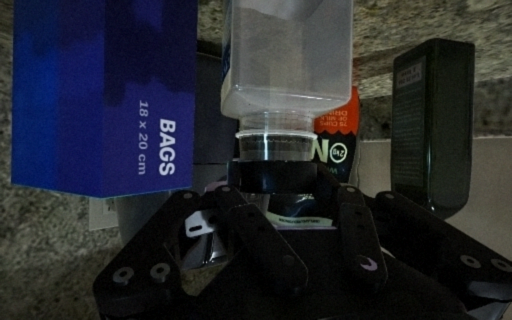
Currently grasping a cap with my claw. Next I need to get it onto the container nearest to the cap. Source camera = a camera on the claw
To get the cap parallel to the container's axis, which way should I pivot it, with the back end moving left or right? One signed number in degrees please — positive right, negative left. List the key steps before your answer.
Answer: Leading end at [276, 163]
10 mm back along its center line: [275, 178]
If it were straight, that would be at [275, 177]
The difference has a component of 0.2 px right
At about 1.45 px/mm, that's 0.2 / 1.45 = 0.1 mm
Its back end leans asin(0.1 / 10) = 1° that way, so its leading end points left
Final answer: -1

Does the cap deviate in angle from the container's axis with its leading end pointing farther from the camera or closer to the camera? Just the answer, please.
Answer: farther
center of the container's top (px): [275, 160]
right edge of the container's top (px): [311, 161]
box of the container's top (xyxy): [240, 159, 311, 161]
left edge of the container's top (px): [240, 159]
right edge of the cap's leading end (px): [316, 164]
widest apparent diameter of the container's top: 71 px
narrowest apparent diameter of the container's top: 1 px
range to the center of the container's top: 16.6 cm
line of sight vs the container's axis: 90°
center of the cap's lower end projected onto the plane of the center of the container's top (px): [276, 160]
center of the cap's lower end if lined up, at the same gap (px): [275, 163]
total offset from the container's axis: 0.9 mm
